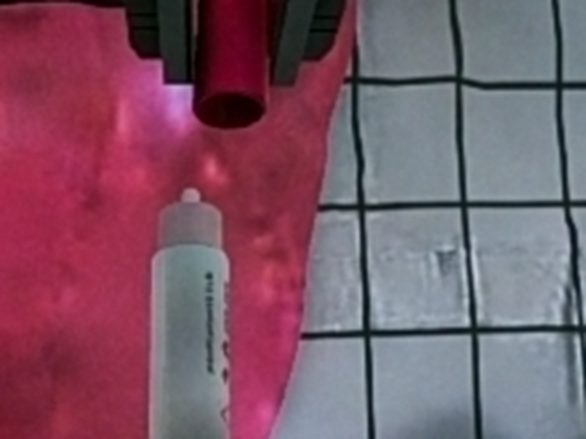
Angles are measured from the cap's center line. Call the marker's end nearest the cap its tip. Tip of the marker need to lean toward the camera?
Yes
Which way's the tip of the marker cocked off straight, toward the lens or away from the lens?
Away
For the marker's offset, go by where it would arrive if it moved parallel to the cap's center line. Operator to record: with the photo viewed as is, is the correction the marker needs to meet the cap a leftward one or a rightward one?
Rightward
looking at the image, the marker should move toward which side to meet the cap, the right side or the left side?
the right side
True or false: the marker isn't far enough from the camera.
True
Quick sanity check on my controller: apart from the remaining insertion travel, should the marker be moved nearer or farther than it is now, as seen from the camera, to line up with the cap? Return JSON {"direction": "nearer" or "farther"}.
{"direction": "farther"}
